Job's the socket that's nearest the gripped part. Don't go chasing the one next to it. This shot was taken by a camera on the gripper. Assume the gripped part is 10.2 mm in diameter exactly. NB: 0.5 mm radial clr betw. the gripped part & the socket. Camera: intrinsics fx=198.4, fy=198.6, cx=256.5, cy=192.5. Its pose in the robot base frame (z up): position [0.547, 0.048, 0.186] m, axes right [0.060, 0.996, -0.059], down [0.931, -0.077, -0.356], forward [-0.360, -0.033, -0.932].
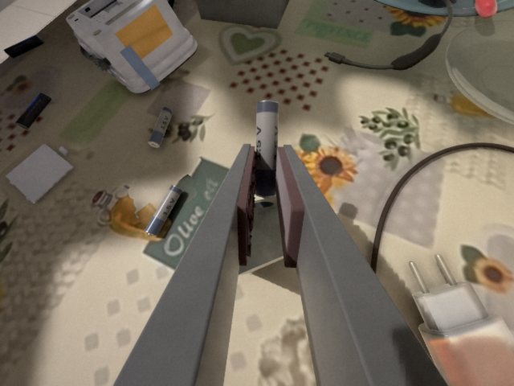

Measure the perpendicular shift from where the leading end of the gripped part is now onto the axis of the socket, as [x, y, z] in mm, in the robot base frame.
[-0.1, -2.0, -0.2]
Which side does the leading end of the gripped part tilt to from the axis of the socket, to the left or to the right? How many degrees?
Left, 5.4°
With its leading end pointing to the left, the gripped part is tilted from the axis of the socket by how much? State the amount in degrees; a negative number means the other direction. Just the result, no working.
5.4
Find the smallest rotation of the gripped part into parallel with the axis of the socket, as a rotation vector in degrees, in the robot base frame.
[3, 1, 5]
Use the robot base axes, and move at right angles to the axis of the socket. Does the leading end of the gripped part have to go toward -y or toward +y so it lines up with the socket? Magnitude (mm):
-y, 2.0 mm
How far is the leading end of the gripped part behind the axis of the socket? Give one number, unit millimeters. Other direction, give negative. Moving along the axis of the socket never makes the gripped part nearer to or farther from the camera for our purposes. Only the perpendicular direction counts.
-0.2
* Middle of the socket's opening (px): (262, 204)
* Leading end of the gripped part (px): (265, 197)
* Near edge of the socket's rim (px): (262, 207)
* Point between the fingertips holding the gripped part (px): (266, 165)
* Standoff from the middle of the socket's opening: 3.4 mm
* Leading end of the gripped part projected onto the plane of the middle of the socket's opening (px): (266, 204)
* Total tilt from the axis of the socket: 5.5°
